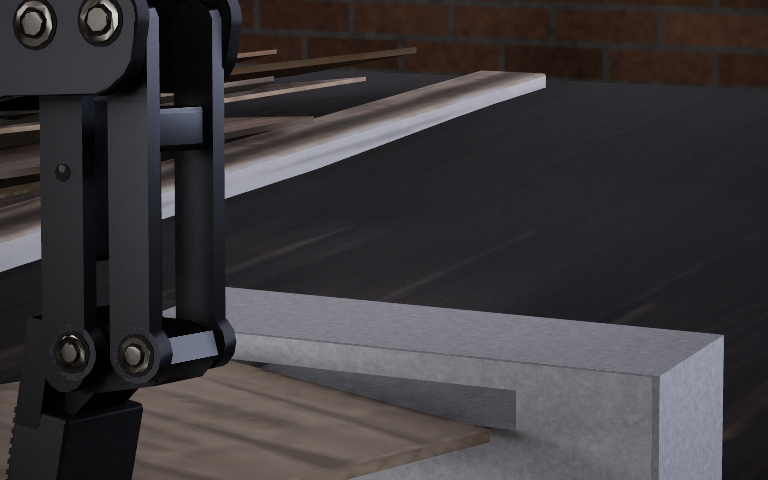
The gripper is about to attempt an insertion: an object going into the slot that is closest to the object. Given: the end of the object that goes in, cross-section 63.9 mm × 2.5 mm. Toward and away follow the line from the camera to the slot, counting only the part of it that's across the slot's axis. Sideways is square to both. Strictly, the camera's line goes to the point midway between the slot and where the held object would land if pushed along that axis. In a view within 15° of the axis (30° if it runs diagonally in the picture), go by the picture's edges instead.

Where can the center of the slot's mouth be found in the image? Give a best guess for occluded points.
(354, 391)

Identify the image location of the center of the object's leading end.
(343, 396)

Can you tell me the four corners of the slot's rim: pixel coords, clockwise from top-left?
(202, 355), (516, 390), (516, 430), (203, 393)

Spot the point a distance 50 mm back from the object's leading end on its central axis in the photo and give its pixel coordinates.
(211, 423)

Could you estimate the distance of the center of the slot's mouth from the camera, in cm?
48.4 cm

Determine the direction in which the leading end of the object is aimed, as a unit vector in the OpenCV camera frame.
[0.45, -0.04, 0.89]

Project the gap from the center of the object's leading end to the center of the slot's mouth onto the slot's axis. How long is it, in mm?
5 mm

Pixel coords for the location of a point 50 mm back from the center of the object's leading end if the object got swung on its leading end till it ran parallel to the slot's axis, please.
(212, 462)

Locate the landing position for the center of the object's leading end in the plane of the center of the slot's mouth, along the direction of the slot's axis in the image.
(356, 390)

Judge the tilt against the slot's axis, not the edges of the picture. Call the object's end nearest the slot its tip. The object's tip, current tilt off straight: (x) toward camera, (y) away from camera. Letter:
y

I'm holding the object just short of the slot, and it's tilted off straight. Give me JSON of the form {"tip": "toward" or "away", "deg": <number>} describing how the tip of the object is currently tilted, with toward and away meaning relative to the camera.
{"tip": "away", "deg": 3.7}

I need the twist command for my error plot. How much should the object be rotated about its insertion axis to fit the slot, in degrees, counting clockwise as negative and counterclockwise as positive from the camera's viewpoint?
7.5°

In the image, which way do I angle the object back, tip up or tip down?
Tip up

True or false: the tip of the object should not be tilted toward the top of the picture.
False
